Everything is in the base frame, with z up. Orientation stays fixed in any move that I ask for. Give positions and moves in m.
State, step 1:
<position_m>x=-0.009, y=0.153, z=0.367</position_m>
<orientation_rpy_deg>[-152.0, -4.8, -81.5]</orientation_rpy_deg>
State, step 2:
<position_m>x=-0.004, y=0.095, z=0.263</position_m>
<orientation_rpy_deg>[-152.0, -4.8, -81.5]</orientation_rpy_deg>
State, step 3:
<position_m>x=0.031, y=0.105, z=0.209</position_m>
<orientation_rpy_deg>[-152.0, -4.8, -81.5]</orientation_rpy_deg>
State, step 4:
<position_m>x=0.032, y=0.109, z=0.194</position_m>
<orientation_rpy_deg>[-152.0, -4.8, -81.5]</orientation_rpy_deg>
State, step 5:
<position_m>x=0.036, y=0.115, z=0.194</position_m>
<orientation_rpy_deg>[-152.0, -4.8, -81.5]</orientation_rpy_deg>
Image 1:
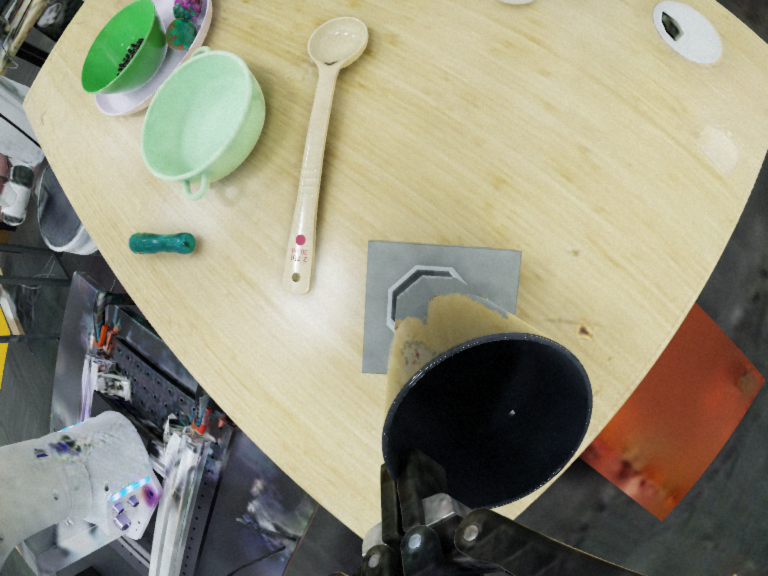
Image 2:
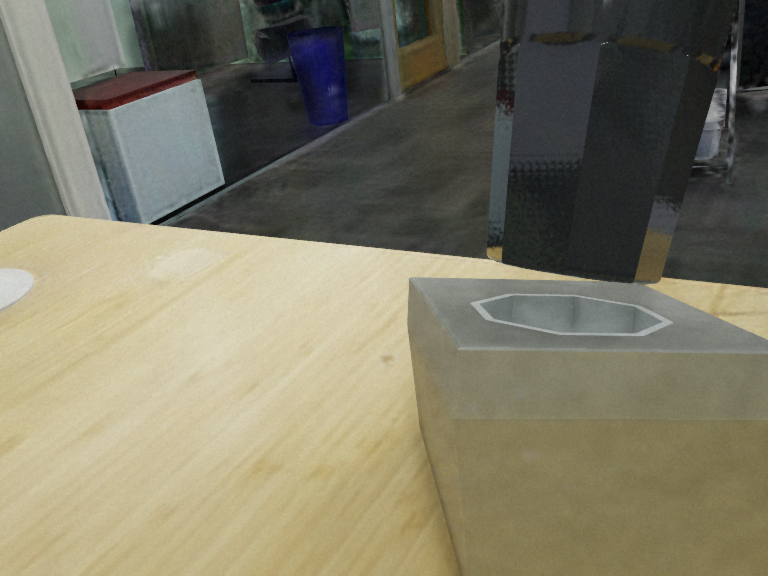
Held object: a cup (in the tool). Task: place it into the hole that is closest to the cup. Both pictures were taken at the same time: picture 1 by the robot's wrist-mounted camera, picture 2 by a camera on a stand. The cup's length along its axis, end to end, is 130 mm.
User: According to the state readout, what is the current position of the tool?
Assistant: x=0.036, y=0.115, z=0.194
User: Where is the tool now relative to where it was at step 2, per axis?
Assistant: x=0.040, y=0.020, z=-0.069
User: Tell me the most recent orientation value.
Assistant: [-152.0, -4.8, -81.5]
